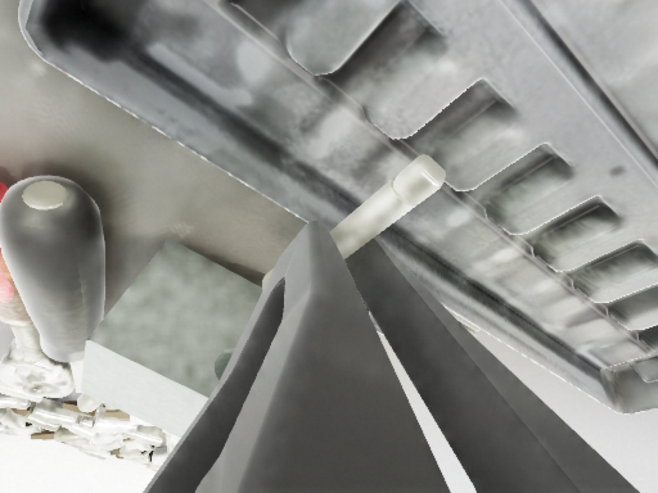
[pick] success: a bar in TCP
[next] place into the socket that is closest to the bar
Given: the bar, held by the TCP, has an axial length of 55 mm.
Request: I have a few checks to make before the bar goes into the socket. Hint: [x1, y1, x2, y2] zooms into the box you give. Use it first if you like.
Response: [110, 140, 440, 470]
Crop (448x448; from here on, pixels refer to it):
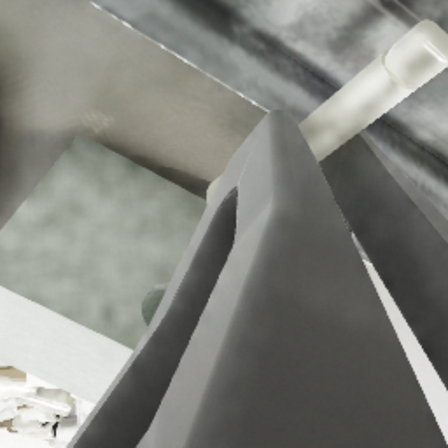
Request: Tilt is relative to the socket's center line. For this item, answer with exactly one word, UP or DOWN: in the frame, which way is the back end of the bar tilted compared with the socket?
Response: DOWN
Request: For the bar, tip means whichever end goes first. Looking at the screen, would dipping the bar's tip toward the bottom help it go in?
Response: Yes
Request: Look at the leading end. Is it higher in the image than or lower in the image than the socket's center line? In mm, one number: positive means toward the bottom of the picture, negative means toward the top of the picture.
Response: -8.8
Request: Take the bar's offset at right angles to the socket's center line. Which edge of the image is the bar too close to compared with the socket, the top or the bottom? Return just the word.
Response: top
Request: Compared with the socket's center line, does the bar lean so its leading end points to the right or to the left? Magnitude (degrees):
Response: Left, 8 degrees
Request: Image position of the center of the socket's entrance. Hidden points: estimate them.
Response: (176, 311)
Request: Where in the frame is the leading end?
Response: (229, 206)
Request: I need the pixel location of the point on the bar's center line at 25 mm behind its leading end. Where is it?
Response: (301, 146)
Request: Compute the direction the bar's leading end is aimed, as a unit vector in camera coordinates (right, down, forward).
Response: [-0.54, 0.46, 0.70]
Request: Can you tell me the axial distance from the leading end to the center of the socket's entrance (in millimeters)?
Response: 31.0 mm
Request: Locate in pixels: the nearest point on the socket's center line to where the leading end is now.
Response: (226, 246)
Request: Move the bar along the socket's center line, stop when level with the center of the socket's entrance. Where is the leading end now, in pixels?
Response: (181, 275)
